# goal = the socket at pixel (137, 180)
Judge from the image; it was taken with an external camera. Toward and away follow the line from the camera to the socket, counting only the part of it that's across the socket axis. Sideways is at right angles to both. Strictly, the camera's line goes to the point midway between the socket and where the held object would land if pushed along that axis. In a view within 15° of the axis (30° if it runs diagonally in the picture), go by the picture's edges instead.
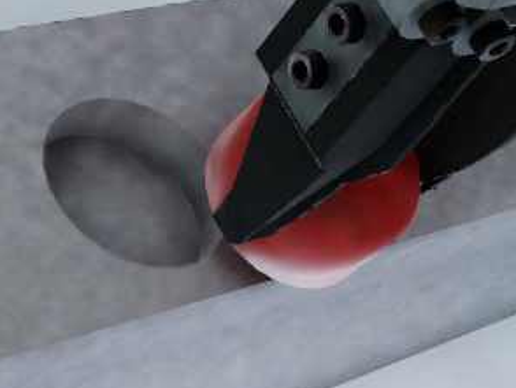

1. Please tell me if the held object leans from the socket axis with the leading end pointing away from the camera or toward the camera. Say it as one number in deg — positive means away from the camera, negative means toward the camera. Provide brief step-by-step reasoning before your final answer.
Leading end at [287, 201]
10 mm back along its center line: [320, 173]
If it were straight, that would be at [317, 166]
The difference has a component of 2.9 px toward the camera
At about 4.12 px/mm, that's 2.9 / 4.12 = 0.7 mm
Its back end leans asin(0.7 / 10) = 4° that way, so its leading end points away from the camera
Answer: 4
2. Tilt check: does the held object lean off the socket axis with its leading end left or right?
left
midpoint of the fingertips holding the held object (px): [304, 218]
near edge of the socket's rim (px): [87, 238]
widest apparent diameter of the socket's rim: 205 px
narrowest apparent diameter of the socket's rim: 145 px
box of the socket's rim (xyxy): [42, 98, 229, 267]
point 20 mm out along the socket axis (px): [192, 106]
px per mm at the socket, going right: 6.2
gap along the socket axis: 6.3 mm
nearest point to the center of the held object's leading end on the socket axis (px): [154, 158]
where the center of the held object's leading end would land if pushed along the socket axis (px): [269, 222]
